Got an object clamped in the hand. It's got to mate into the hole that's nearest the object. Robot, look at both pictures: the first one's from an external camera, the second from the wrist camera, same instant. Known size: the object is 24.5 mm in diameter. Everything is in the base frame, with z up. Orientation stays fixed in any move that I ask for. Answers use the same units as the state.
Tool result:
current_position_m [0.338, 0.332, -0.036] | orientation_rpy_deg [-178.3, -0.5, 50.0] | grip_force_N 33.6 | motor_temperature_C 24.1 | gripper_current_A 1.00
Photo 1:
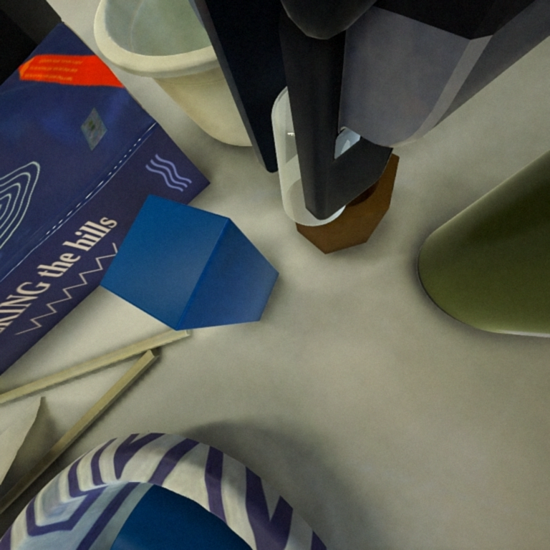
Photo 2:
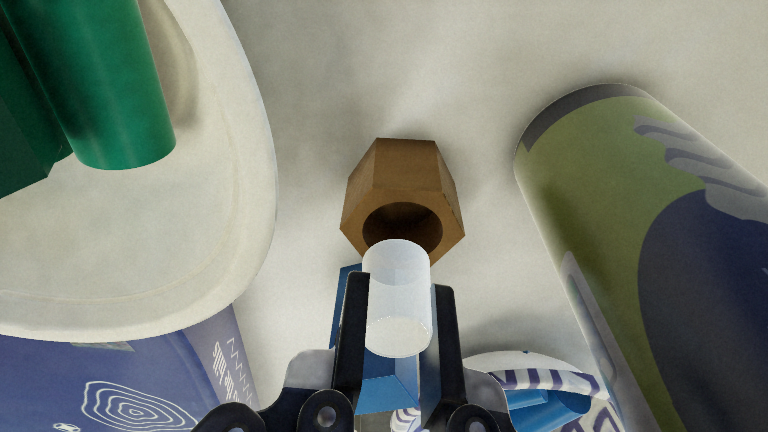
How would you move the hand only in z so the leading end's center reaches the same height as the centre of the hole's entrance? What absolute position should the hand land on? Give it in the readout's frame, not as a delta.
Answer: [0.338, 0.332, -0.037]
